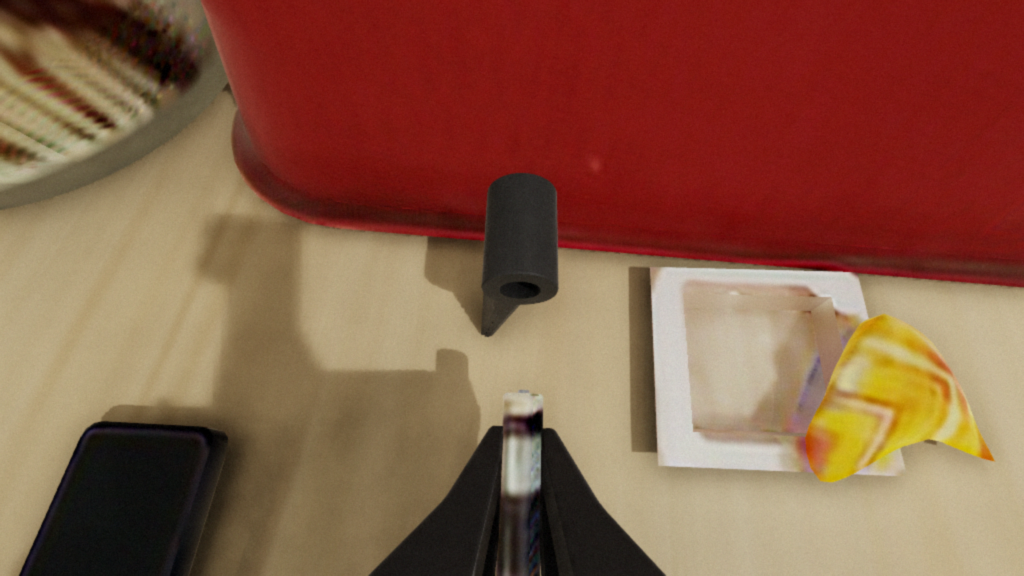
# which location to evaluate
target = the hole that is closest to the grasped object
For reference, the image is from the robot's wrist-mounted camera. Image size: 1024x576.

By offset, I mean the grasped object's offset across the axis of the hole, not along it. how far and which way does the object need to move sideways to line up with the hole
1.5 mm left
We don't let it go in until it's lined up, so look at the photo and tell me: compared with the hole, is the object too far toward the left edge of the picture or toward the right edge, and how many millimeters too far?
Toward the right edge, 1.5 mm
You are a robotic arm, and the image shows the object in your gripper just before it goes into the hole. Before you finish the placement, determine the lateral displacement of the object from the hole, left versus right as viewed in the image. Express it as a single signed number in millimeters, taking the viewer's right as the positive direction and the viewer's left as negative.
+1.5 mm
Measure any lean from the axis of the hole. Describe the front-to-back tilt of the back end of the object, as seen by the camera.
Leaning away from the camera
